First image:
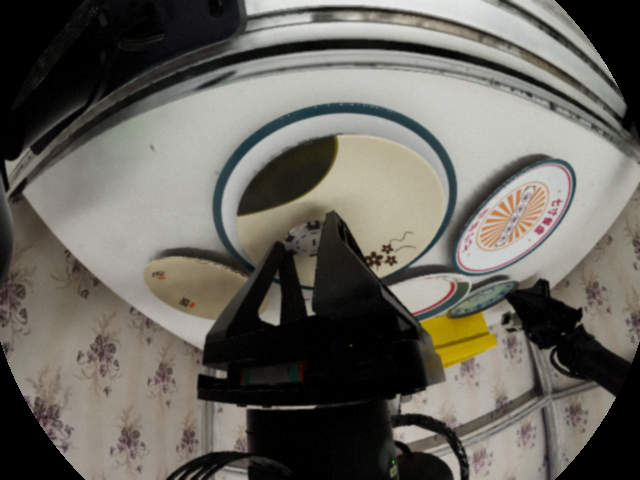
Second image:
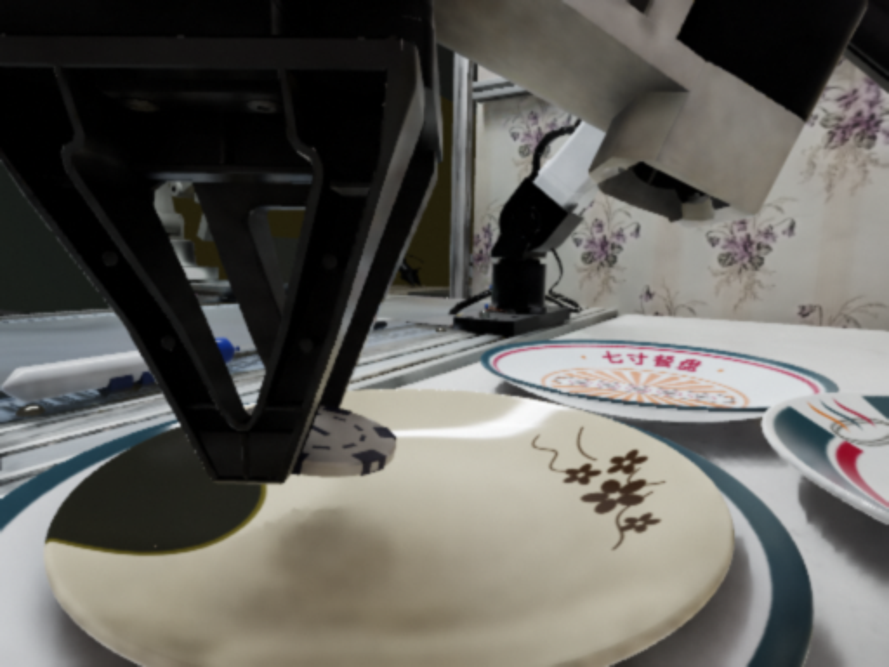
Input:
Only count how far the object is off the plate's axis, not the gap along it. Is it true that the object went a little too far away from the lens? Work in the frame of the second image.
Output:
No

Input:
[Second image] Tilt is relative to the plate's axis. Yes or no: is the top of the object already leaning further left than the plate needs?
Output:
no

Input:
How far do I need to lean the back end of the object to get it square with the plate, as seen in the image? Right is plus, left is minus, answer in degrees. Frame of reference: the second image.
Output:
-10.7°

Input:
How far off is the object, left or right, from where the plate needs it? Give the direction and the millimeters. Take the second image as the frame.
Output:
22.7 mm left

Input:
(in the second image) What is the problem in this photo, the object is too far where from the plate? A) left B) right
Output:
A
